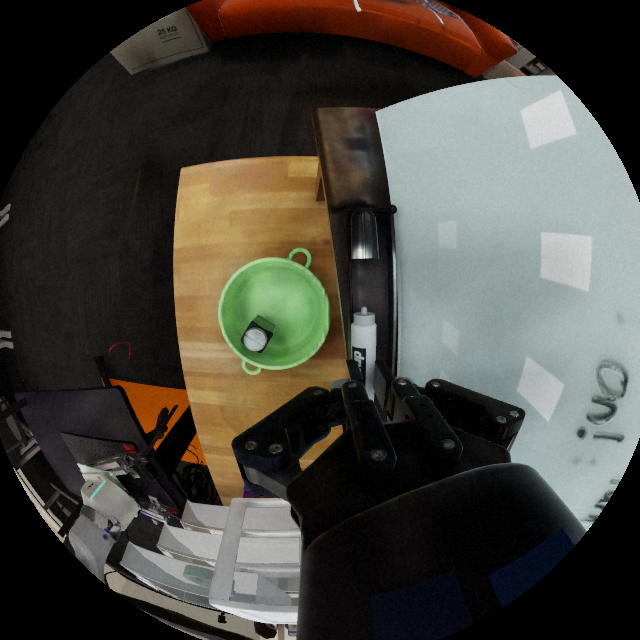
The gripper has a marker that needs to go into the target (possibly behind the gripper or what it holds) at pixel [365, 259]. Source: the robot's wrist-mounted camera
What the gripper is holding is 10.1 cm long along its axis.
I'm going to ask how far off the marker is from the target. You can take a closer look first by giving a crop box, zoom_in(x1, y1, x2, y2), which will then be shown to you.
zoom_in(290, 220, 450, 380)
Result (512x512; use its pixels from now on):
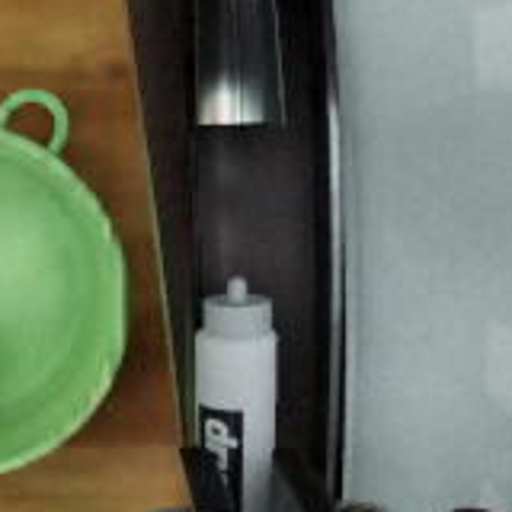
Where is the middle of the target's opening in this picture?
x=240, y=124
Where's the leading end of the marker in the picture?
x=236, y=276
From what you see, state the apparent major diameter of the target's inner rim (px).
75
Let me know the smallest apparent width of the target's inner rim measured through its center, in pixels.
4
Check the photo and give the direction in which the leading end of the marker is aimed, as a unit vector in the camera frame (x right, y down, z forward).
[-0.05, -0.98, -0.21]
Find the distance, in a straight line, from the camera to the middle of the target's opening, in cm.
15.9 cm
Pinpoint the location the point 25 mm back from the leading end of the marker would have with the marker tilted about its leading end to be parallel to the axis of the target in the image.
x=237, y=390
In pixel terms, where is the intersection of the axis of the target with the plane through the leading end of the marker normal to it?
x=244, y=276
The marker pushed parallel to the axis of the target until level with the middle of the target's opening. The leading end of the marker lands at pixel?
x=233, y=124
